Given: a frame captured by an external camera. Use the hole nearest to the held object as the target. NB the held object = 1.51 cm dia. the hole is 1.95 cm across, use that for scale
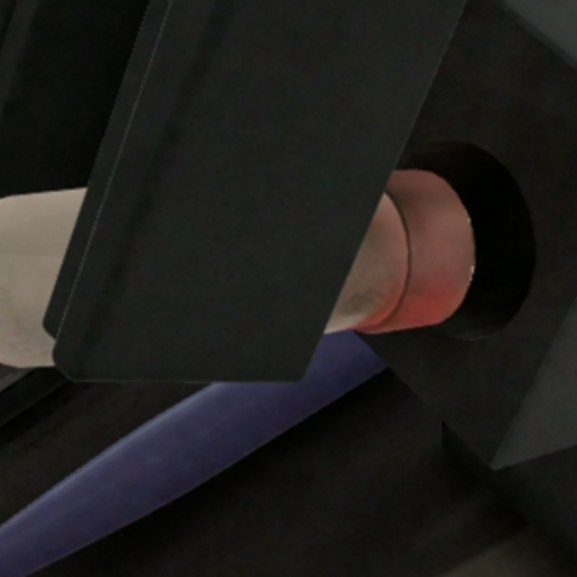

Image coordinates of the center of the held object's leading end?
x=433, y=246
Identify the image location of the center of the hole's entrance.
x=457, y=240
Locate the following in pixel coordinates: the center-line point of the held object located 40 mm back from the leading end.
x=73, y=277
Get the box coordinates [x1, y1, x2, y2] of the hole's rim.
[385, 139, 534, 340]
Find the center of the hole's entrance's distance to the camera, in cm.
20.8 cm
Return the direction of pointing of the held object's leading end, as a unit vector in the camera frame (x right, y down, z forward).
[0.75, -0.02, 0.66]
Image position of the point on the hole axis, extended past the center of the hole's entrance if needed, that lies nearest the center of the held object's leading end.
x=430, y=245
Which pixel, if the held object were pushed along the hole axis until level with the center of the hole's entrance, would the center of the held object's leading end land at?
x=459, y=241
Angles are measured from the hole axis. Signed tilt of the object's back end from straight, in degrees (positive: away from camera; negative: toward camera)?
+6°
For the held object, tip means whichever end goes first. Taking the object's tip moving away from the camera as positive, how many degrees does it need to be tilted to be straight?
6°
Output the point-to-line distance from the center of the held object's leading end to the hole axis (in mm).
0.3 mm
